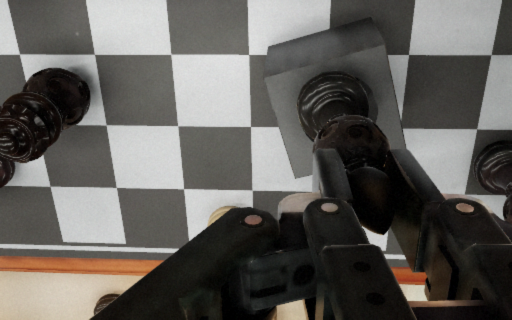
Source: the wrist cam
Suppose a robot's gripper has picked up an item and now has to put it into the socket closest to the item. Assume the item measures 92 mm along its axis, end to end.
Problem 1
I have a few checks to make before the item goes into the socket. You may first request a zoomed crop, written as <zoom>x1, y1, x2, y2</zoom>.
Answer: <zoom>190, 0, 490, 300</zoom>
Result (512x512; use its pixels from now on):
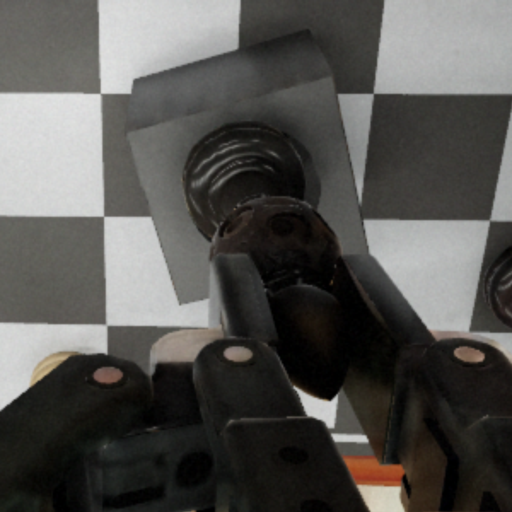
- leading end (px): (238,175)
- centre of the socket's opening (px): (253,193)
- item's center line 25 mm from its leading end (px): (255,219)
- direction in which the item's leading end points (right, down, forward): [-0.03, -0.49, 0.87]
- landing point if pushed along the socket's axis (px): (238,173)
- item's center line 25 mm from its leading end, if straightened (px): (244,216)
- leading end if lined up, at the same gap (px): (253,194)

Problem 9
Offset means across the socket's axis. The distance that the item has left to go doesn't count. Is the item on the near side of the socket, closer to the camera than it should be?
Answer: Yes

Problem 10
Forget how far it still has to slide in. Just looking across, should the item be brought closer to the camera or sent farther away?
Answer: farther away

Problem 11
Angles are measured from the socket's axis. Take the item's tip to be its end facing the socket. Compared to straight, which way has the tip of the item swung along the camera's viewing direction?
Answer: Toward the camera

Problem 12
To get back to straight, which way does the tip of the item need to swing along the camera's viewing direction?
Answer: Away from the camera

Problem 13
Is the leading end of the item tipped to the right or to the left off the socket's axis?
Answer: left

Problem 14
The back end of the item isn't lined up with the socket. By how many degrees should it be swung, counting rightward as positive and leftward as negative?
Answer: -5°
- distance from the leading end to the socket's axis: 6.5 mm
